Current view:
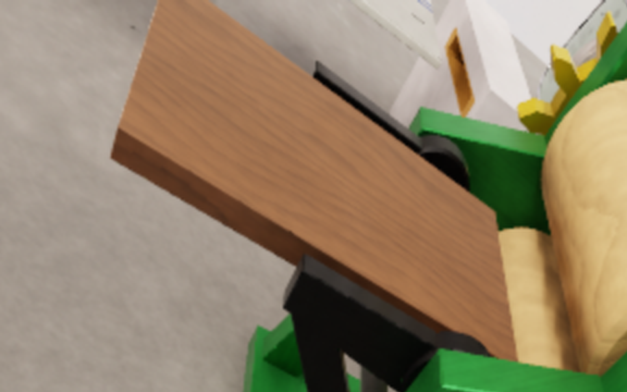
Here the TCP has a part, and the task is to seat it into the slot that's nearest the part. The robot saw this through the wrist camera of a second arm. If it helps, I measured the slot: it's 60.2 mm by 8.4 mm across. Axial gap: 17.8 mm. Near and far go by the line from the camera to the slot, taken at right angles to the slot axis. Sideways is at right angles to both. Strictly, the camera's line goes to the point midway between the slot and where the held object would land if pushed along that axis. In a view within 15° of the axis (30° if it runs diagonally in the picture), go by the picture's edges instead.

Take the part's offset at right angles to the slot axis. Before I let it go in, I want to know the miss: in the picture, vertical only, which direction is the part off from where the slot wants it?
Up
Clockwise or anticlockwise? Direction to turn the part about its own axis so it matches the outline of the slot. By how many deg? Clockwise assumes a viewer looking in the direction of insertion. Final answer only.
2° anticlockwise
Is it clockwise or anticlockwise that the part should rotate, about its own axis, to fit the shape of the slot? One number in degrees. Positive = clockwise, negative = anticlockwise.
-2
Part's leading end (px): [434, 34]
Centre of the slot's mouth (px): [458, 72]
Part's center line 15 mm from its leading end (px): [409, 14]
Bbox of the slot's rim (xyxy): [446, 34, 472, 113]
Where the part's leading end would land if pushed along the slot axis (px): [462, 58]
